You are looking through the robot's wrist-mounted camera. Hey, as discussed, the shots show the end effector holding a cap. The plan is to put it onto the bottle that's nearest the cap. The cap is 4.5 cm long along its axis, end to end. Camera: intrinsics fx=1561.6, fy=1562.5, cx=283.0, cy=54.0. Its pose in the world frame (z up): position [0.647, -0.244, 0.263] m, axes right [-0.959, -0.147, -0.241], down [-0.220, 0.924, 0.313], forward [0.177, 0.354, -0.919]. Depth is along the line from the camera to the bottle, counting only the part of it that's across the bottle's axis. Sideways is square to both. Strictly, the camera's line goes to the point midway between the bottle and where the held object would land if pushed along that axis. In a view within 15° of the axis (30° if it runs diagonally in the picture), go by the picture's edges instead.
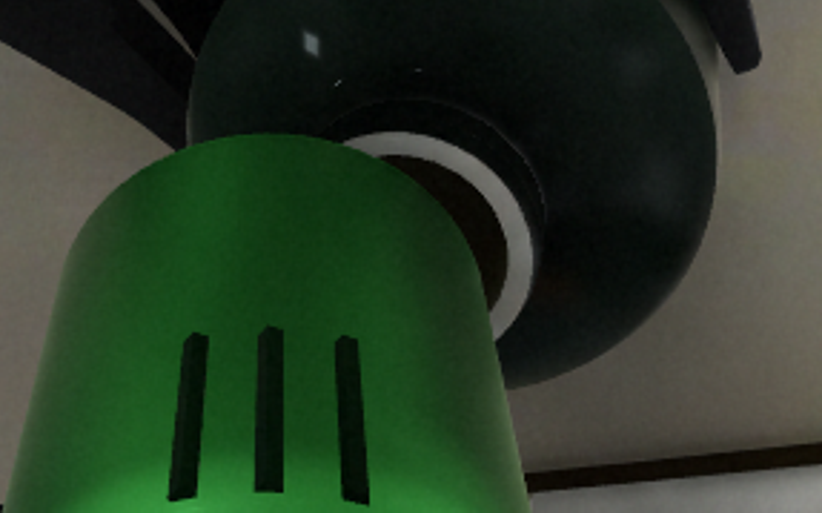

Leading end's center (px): x=270, y=322
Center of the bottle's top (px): x=401, y=257
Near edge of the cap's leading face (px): x=349, y=143
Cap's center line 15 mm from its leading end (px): x=268, y=432
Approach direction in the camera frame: [0.24, -0.31, 0.92]
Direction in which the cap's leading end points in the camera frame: [0.00, -0.40, 0.91]
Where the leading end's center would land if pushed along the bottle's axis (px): x=324, y=220
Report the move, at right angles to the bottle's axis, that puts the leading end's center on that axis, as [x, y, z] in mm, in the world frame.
[-8.0, 1.8, 0.0]
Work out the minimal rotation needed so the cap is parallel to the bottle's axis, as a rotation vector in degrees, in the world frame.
[3, 15, 0]
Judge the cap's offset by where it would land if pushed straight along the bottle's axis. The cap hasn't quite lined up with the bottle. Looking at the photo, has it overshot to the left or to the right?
It has overshot to the left.
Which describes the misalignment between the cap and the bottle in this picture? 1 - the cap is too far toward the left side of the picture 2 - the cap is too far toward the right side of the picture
1
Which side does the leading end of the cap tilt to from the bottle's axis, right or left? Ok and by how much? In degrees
15° left
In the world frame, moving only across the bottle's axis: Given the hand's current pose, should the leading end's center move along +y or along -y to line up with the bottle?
+y
